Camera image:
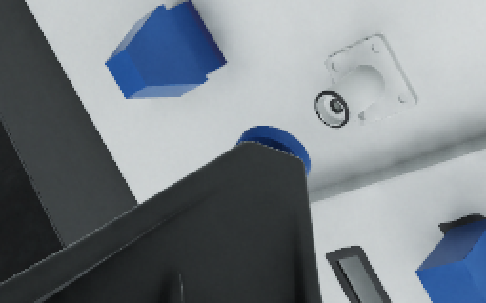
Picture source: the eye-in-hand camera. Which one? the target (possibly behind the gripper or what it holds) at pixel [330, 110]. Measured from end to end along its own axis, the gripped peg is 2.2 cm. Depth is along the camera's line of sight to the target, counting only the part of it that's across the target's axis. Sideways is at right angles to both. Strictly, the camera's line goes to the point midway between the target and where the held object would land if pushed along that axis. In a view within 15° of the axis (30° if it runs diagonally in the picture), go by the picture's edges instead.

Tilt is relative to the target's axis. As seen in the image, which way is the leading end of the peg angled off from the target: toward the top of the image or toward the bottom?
top
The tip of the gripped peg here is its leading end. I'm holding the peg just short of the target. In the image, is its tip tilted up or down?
Up
